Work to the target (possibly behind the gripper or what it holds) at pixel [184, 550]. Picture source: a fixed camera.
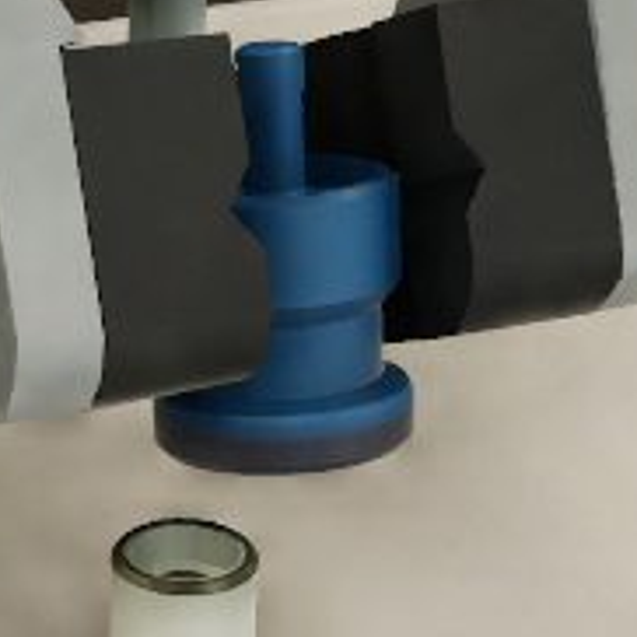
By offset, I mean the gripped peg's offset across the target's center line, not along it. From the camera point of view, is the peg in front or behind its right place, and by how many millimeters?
Behind, 1.5 mm
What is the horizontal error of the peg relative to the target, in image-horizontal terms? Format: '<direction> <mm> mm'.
right 5.3 mm
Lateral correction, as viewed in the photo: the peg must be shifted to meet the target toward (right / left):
Left
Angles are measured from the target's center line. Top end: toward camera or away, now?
away
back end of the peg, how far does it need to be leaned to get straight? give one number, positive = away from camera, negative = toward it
-10°
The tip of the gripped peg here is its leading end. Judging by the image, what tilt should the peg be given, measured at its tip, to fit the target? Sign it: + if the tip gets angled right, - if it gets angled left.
-5°
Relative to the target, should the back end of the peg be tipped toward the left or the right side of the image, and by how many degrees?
Toward the right side, 5 degrees
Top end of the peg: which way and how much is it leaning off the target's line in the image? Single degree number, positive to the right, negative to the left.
-5°
